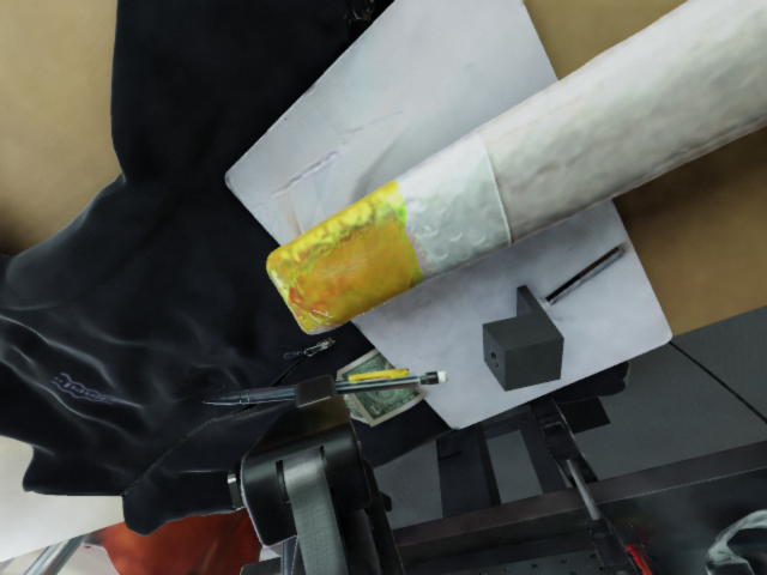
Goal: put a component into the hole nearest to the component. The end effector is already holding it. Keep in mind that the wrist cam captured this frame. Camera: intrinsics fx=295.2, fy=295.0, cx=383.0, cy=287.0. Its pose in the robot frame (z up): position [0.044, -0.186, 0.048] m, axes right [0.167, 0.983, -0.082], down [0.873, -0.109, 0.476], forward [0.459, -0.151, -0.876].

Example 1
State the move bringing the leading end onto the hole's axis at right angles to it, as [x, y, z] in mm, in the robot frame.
[0.1, -1.0, -4.9]

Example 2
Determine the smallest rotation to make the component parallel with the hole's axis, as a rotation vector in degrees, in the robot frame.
[-6, 1, 3]

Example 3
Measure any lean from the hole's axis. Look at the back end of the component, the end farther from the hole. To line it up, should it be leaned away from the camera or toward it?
Toward it

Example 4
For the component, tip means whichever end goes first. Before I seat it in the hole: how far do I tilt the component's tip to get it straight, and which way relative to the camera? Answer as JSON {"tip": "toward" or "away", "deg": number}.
{"tip": "away", "deg": 2}

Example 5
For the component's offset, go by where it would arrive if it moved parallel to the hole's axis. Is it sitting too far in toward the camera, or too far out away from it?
Too far in toward the camera

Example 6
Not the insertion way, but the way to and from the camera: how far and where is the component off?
3.6 mm too close to the camera

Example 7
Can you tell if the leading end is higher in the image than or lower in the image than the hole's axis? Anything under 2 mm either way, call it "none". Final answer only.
lower

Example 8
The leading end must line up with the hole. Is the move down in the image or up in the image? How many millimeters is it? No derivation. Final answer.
3.5 mm up

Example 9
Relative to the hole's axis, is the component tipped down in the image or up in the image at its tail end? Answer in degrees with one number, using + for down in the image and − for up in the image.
-6

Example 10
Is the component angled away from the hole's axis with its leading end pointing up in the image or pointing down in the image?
down

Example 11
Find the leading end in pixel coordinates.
[446, 376]

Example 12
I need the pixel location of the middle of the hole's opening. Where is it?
[494, 359]

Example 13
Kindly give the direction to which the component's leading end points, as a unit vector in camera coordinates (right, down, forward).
[0.99, -0.12, -0.03]

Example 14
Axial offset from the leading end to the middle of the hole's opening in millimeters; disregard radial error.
31.5 mm

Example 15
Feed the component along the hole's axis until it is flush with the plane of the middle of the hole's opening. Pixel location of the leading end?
[498, 364]

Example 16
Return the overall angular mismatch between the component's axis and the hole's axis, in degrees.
6
